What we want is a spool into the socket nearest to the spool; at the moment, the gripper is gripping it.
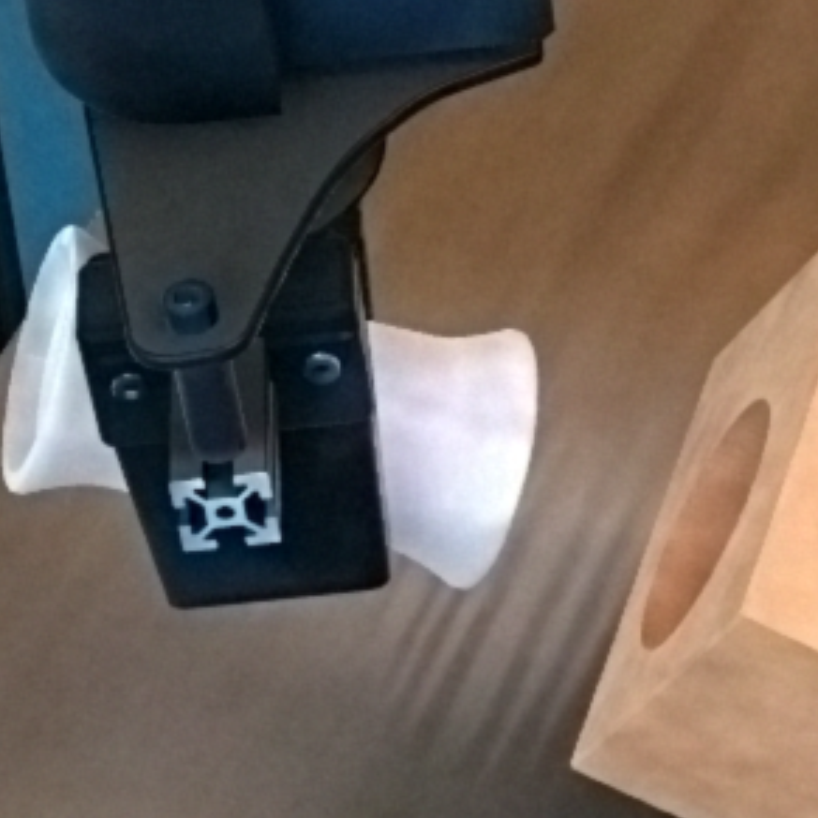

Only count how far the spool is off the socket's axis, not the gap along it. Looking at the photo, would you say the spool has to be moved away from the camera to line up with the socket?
No
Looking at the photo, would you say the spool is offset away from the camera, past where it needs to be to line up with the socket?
Yes
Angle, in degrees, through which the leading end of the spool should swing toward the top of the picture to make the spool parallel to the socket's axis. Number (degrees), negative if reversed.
-12
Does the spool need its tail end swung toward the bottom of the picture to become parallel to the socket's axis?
no
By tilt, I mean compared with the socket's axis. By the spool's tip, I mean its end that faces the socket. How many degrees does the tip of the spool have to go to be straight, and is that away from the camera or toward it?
7°, toward the camera
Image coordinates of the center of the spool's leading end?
(493, 460)
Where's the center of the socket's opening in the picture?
(704, 524)
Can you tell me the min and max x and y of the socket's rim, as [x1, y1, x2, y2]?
[640, 399, 770, 650]
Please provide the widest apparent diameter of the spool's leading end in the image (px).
264
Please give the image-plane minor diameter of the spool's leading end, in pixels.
71
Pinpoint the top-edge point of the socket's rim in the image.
(764, 398)
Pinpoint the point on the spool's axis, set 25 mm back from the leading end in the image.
(278, 412)
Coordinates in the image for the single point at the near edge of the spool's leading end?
(527, 473)
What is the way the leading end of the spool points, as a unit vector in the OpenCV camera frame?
[0.93, 0.20, 0.32]
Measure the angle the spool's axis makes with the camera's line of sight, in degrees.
74
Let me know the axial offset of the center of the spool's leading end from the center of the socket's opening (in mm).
20.8
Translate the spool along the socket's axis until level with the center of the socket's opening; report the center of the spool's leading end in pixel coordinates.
(659, 538)
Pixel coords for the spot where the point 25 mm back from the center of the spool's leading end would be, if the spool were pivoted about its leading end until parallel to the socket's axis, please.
(290, 365)
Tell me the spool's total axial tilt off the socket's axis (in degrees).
14
